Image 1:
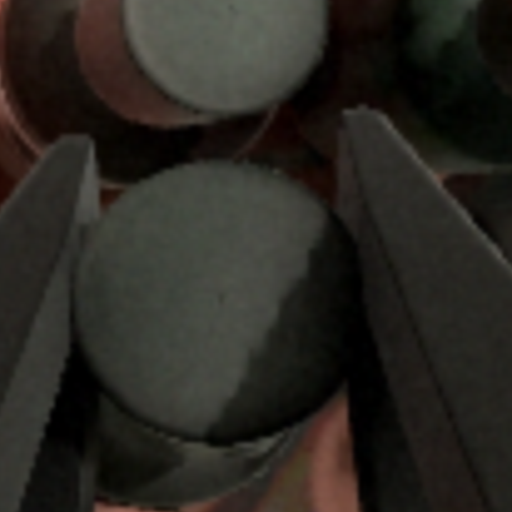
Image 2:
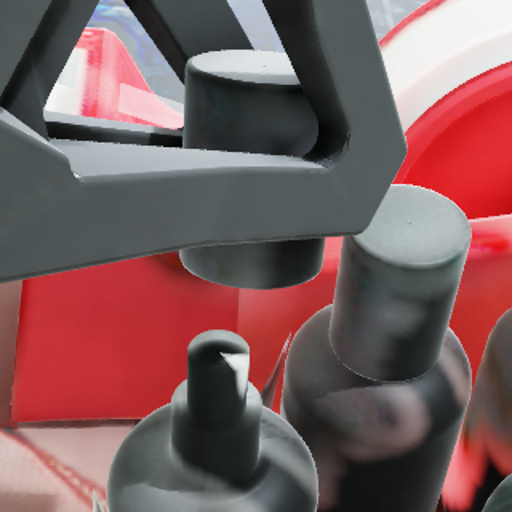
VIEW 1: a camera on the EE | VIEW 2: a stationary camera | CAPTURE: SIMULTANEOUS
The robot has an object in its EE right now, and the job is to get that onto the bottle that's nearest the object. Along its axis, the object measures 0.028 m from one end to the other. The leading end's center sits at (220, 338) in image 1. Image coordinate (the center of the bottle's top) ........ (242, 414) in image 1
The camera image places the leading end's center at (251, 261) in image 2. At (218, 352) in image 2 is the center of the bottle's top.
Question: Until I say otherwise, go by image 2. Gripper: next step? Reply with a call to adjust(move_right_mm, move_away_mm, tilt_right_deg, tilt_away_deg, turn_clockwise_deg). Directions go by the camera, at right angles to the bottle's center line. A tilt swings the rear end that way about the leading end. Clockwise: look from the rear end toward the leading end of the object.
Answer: adjust(-4.1, -9.3, 0, -19, 0)
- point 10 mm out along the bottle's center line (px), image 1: (273, 432)
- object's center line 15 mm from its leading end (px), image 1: (220, 320)
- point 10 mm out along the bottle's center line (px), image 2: (220, 303)
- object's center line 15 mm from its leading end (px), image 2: (257, 161)
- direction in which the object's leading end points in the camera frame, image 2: [-0.09, 0.90, 0.44]
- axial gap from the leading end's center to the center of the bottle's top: 9.6 mm
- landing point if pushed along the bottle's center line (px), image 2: (248, 308)
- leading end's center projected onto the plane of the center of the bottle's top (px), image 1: (194, 327)
